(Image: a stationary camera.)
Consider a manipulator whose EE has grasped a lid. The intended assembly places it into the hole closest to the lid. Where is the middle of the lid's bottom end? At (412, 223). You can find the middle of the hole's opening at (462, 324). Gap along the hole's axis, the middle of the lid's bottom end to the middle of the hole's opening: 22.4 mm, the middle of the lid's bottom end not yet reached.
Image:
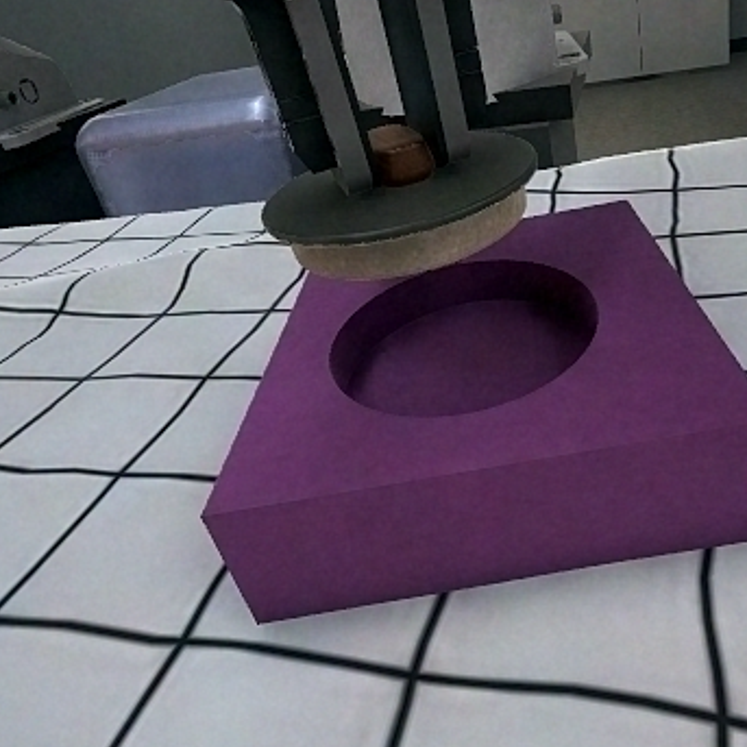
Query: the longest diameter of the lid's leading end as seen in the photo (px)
238
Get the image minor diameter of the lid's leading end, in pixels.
88
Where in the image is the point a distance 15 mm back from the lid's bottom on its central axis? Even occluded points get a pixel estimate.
(396, 161)
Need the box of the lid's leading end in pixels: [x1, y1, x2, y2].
[295, 179, 527, 283]
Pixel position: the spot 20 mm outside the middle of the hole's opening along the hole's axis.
(445, 246)
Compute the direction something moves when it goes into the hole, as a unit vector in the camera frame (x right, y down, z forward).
[0.17, 0.88, 0.44]
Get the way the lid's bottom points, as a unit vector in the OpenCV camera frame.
[0.18, 0.88, 0.43]
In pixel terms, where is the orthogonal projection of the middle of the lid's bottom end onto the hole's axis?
(442, 236)
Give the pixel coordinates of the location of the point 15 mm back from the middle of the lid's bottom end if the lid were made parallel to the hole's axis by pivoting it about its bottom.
(396, 161)
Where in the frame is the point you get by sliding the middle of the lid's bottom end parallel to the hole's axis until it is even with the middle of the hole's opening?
(433, 307)
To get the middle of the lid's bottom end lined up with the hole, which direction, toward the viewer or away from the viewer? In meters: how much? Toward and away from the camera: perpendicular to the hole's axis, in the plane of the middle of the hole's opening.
0.0108 m toward
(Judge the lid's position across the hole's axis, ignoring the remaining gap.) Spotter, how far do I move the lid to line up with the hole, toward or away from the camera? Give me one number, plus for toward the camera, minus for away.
+10.8 mm
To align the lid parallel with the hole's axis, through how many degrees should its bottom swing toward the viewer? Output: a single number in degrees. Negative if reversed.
0
